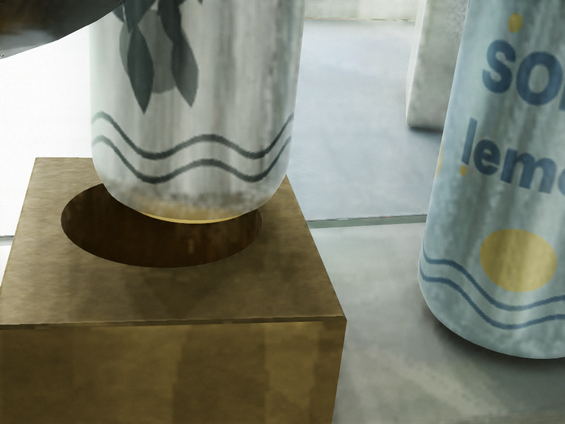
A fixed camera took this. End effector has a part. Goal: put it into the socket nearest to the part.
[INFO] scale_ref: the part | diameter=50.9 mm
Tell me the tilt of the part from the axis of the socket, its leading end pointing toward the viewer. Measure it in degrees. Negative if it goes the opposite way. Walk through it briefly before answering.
Leading end at (190, 190)
30 mm back along its center line: (194, 82)
If it were straight, that would be at (194, 81)
The difference has a component of 0.4 px toward the viewer
At about 1.24 px/mm, that's 0.4 / 1.24 = 0.3 mm
Its tail end leans asin(0.3 / 30) = 1° that way, so its leading end points away from the viewer
=> -1
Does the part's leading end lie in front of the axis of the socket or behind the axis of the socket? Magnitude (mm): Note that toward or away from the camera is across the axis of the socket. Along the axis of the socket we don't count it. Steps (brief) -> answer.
Leading end at (190, 190), socket at (163, 216)
Gap along the axis ≈ 4.8 mm
Pushed straight in, it lands at (189, 206)
Its miss has a component of 10.7 px away from the viewer
Scale that way ≈ 1.72 px/mm
Offset = 10.7 / 1.72 = 6.2 mm
=> Behind, 6.2 mm
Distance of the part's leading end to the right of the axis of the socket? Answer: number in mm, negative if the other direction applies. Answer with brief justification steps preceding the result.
Leading end at (190, 190), socket at (163, 216)
Gap along the axis ≈ 4.8 mm
Pushed straight in, it lands at (189, 206)
Its miss has a component of 26.0 px to the right
Scale that way ≈ 3.8 px/mm
Offset = 26.0 / 3.8 = 6.8 mm
=> 6.8
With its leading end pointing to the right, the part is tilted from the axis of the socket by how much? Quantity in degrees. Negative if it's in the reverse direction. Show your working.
Leading end at (190, 190)
30 mm back along its center line: (194, 82)
If it were straight, that would be at (194, 81)
The difference has a component of 0.6 px to the right
At about 4.04 px/mm, that's 0.6 / 4.04 = 0.1 mm
Its tail end leans asin(0.1 / 30) = 0° that way
=> 0
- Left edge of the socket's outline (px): (61, 213)
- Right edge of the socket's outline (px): (261, 219)
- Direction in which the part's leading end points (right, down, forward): [-0.09, 0.88, 0.46]
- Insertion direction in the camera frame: [-0.09, 0.89, 0.45]
